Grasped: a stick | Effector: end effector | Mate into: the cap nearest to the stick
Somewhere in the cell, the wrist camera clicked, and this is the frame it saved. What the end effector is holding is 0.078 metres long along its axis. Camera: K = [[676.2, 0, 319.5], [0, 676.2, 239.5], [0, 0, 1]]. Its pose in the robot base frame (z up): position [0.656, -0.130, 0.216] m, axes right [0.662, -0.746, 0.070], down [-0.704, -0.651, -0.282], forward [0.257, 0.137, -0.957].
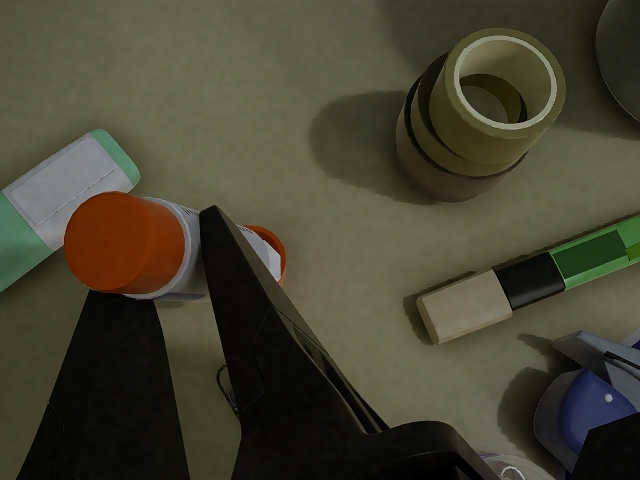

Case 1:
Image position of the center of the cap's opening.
x=250, y=259
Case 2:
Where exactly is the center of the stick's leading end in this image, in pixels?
x=254, y=267
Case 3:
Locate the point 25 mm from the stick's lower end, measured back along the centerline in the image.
x=221, y=261
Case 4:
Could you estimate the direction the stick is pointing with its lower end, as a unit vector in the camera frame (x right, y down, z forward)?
[0.25, 0.10, 0.96]
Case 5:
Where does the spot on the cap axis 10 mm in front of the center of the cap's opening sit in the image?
x=249, y=250
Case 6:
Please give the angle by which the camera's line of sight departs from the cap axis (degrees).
14.9°
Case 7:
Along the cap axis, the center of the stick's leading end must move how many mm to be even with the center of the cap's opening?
Can't tell exactly from nearly end-on: roughly 0 to 14 mm. A side view would settle it.
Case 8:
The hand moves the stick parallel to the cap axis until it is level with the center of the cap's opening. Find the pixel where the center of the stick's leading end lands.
x=255, y=272
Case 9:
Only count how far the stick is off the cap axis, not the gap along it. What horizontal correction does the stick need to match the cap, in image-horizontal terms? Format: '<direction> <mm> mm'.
left 1.5 mm
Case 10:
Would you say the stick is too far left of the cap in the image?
No
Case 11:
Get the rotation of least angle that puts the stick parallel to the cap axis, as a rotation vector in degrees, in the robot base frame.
[7, 20, 0]
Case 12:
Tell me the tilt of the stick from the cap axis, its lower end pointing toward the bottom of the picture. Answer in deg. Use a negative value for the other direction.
-10.1
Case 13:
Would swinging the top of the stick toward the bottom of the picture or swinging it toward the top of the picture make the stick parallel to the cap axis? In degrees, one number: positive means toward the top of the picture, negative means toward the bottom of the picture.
+10.1
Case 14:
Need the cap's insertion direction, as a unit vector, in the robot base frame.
[0.00, 0.00, -1.00]
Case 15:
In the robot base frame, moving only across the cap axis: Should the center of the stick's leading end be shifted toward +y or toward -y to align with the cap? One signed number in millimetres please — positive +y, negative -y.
+3.8
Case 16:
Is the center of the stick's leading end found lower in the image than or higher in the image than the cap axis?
lower
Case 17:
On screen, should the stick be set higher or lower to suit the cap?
higher
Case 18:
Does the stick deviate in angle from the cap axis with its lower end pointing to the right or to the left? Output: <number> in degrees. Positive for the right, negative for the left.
+18.3
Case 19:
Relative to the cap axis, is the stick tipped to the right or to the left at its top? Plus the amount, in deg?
left, 18.3°
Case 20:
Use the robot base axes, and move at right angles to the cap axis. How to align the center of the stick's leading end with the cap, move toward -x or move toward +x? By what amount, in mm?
+x, 2.1 mm
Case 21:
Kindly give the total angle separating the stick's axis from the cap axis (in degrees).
21.1°
